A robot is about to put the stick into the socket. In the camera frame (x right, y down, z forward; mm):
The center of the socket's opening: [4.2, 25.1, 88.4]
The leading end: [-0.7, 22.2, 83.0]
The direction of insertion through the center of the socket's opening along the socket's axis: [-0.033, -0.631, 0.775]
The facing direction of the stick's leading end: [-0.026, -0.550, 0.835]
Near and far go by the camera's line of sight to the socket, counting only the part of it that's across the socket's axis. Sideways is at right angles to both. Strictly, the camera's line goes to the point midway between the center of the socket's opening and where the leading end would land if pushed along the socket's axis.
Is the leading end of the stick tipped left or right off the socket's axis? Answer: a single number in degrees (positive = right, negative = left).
0
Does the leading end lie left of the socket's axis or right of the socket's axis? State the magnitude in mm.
4.7 mm left
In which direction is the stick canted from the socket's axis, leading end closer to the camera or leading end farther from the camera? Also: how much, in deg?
6° farther
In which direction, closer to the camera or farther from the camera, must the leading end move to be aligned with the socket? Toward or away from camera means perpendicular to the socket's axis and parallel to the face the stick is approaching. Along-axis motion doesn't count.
farther
